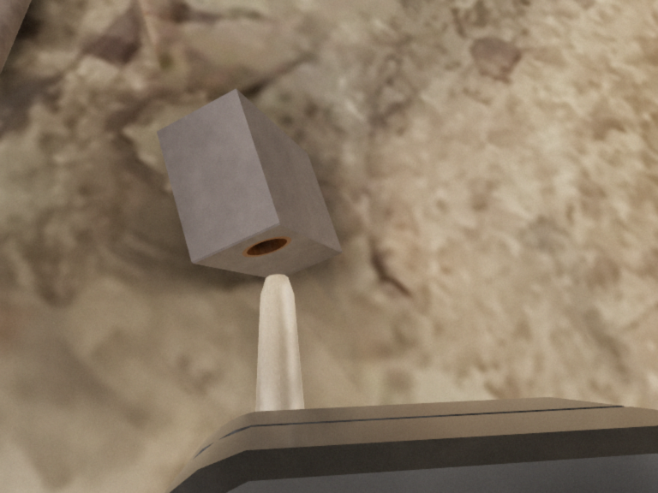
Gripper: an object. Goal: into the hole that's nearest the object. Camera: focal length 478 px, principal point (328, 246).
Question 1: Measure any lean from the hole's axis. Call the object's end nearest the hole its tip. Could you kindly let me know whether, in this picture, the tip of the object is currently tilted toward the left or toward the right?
The tip is tilted toward the right.
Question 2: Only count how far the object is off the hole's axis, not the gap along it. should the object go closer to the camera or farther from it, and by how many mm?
farther from the camera, 4 mm
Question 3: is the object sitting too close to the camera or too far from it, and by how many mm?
too close to the camera, 4 mm
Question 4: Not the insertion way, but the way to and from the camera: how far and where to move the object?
4 mm farther from the camera
